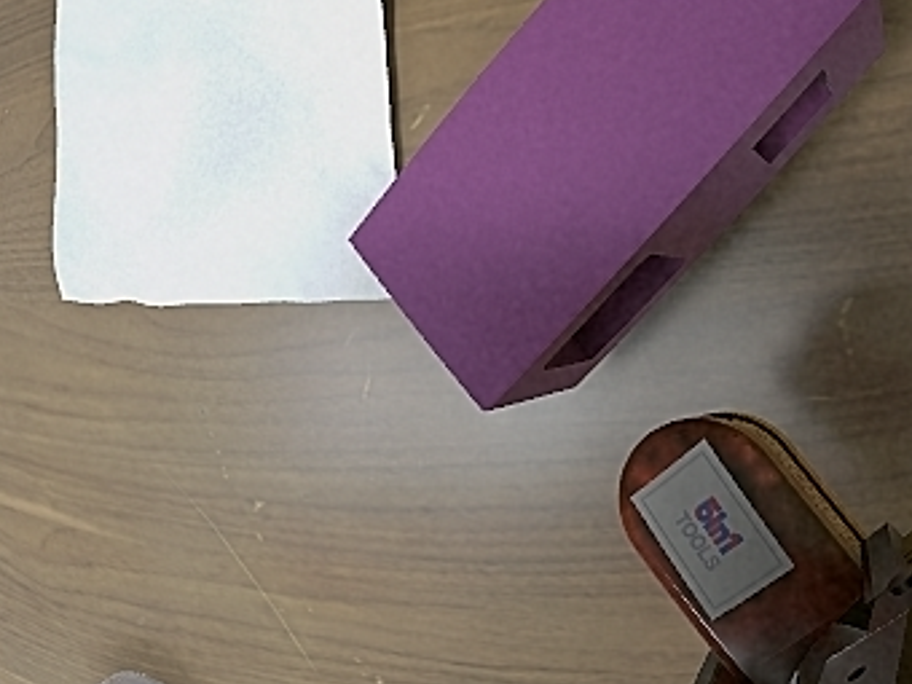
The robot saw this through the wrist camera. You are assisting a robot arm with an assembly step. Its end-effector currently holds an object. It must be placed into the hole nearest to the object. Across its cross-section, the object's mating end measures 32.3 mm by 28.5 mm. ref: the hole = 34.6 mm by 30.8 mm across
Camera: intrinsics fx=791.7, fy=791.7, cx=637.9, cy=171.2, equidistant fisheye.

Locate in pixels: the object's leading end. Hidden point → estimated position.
(666, 430)
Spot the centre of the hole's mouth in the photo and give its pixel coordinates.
(618, 312)
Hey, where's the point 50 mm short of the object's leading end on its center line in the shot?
(822, 621)
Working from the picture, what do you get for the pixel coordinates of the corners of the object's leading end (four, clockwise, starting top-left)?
(616, 457), (667, 414), (709, 407), (665, 443)
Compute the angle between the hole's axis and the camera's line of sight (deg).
76.9°
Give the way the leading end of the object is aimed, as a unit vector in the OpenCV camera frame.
[-0.60, -0.69, 0.41]
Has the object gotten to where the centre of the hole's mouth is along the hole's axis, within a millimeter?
No
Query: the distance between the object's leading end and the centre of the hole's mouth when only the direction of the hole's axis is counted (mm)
27 mm
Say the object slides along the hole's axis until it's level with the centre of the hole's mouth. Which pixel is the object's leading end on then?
(577, 334)
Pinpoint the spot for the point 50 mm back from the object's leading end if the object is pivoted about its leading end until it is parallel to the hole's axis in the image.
(838, 603)
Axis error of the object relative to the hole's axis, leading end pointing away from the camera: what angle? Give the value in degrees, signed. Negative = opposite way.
+4.1
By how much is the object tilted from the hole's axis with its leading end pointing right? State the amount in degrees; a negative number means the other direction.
+5.3
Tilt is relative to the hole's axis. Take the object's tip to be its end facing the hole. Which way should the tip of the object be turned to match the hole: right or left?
Left
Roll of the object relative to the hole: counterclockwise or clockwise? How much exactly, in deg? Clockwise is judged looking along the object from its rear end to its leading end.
Clockwise, 2.0°
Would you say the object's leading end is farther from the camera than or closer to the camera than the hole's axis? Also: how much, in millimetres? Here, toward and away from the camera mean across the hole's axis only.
Can't tell exactly from this view: probably between 14 mm closer and 2 mm closer. A closer look or another angle would help.
